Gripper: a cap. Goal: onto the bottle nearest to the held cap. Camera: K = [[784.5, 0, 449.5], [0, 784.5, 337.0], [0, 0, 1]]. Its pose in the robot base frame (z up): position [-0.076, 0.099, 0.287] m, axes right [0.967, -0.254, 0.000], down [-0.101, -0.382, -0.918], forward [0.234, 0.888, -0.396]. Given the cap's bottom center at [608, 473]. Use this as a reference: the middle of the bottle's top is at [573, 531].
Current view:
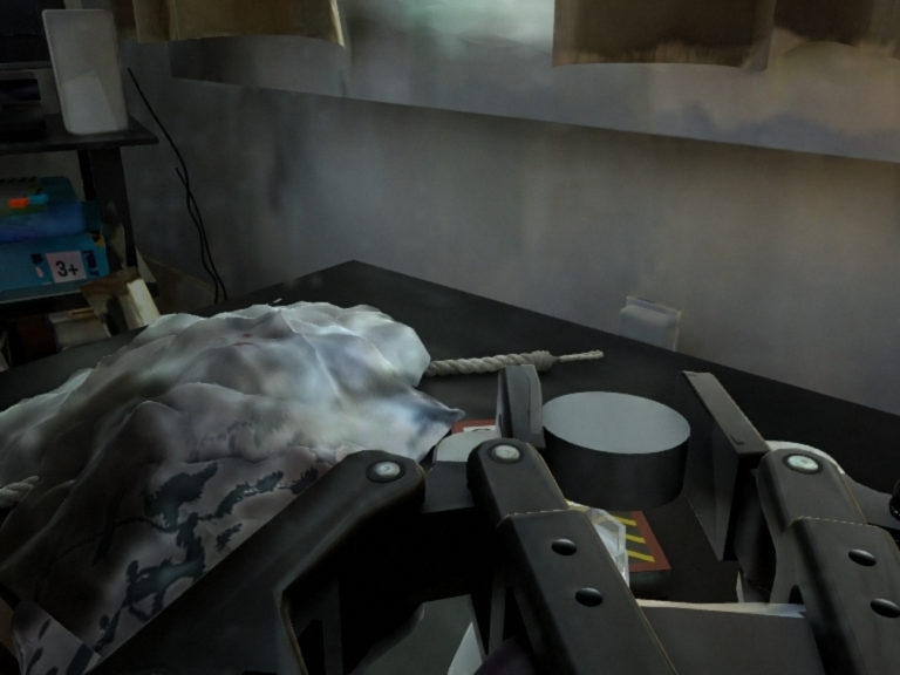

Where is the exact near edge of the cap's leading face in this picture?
[606, 510]
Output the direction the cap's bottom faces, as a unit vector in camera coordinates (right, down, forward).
[-0.02, 0.95, 0.32]
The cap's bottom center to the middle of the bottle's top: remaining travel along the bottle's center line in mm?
20.4 mm
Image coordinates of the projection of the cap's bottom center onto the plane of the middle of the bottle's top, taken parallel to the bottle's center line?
[600, 554]
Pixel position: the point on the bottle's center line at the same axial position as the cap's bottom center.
[578, 453]
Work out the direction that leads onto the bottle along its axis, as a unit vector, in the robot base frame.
[0.00, 0.00, -1.00]
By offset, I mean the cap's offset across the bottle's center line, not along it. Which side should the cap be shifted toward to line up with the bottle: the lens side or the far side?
the far side
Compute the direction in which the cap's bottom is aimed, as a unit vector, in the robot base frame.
[-0.05, -0.08, -1.00]
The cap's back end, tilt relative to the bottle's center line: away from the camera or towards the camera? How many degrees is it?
away, 5 deg
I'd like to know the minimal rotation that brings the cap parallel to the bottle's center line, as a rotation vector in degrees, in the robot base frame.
[4, -3, 0]
